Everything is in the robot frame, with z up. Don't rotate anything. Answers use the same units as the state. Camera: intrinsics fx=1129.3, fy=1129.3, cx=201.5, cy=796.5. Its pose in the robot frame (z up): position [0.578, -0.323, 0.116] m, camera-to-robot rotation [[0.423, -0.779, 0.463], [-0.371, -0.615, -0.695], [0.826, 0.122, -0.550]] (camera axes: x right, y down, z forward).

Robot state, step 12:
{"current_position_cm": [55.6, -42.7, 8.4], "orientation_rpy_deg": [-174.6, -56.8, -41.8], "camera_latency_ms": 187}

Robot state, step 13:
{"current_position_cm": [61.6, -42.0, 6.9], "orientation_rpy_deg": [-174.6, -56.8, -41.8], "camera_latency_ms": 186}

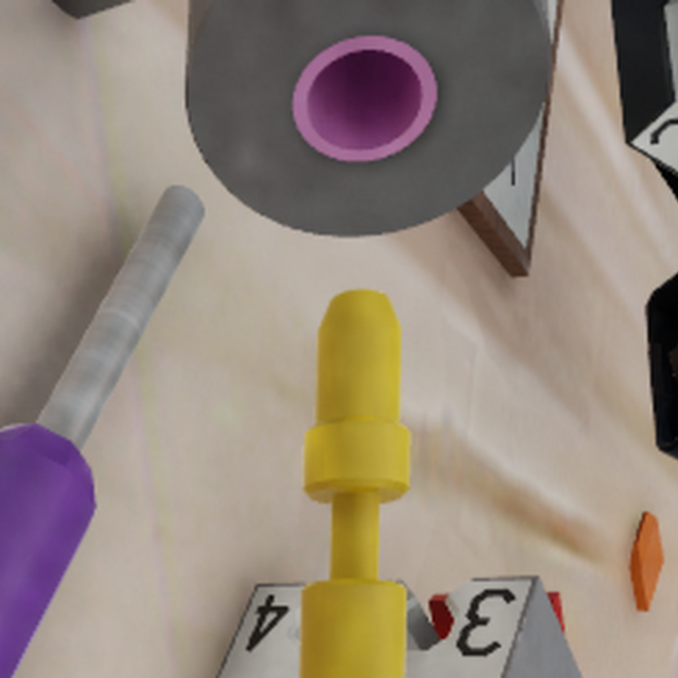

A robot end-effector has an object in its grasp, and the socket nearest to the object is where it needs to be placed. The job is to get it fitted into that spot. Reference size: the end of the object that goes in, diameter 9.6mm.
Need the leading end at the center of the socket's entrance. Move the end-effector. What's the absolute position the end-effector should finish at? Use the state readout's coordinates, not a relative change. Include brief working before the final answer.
Now at [61.6, -42.0, 6.9]
Move by [1.8, 0.9, -0.4]
x: 61.6 + 1.8 = 63.4
y: -42.0 + 0.9 = -41.1
z: 6.9 - 0.4 = 6.5
So: [63.4, -41.1, 6.5]
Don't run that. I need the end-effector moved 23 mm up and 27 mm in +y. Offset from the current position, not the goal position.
[0.0, 2.7, 2.3]
